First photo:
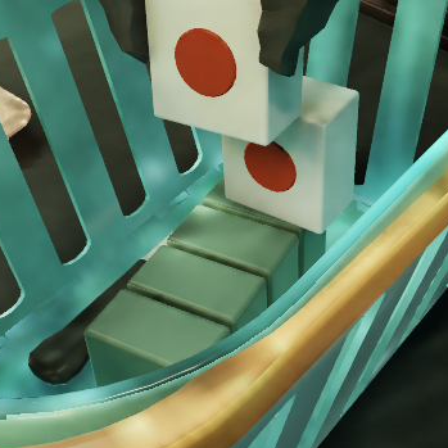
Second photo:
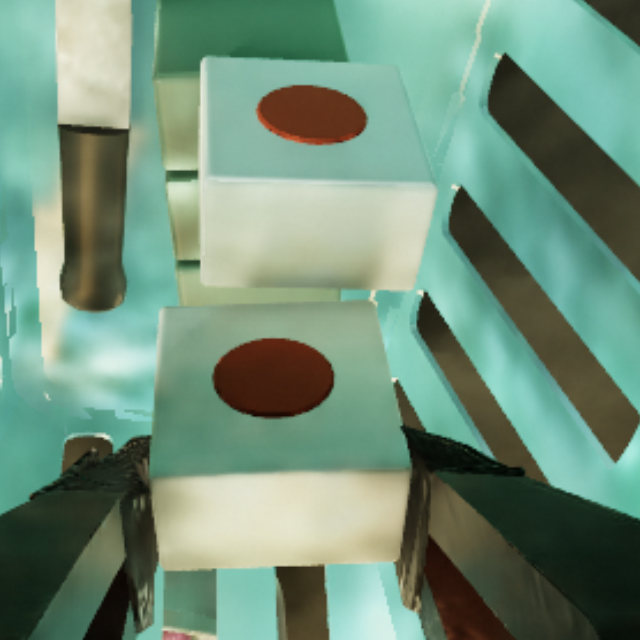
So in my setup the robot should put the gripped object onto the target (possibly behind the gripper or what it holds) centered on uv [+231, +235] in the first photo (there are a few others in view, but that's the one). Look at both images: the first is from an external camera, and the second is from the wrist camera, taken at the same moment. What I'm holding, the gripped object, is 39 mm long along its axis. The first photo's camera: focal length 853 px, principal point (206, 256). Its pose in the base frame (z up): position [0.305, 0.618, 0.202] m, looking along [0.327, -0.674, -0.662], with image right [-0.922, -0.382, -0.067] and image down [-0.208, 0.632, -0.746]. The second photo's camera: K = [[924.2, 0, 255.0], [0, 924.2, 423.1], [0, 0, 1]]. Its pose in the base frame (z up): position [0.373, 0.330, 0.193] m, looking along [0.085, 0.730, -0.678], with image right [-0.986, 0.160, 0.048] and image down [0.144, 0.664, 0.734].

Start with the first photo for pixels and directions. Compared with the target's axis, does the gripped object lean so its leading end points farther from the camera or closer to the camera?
Closer
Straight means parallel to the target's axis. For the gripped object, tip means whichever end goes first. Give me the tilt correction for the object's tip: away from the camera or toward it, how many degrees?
Away from the camera, 4°
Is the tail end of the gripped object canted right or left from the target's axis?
Right
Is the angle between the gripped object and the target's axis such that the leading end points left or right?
Left
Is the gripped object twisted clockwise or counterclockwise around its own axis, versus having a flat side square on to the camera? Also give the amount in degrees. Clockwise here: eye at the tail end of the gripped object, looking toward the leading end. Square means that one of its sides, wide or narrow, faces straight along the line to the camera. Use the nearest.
Clockwise, 31 degrees
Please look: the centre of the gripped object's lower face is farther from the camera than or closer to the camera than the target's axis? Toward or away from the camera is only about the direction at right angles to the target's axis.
Farther
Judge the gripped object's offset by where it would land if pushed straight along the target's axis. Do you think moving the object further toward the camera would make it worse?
No
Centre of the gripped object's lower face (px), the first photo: (227, 116)
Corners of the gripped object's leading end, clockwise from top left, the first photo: (152, 117), (192, 87), (302, 114), (267, 148)
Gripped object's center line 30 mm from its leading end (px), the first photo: (225, 8)
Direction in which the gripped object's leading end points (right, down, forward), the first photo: [0.03, 0.79, 0.61]
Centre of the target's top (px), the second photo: (257, 219)
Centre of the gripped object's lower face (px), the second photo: (267, 349)
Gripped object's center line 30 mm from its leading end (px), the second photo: (277, 476)
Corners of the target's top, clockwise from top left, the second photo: (163, 181), (348, 171), (344, 254), (173, 263)
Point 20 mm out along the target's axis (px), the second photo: (262, 281)
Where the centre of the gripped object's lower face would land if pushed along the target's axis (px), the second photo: (255, 210)
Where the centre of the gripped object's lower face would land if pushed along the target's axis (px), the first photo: (234, 231)
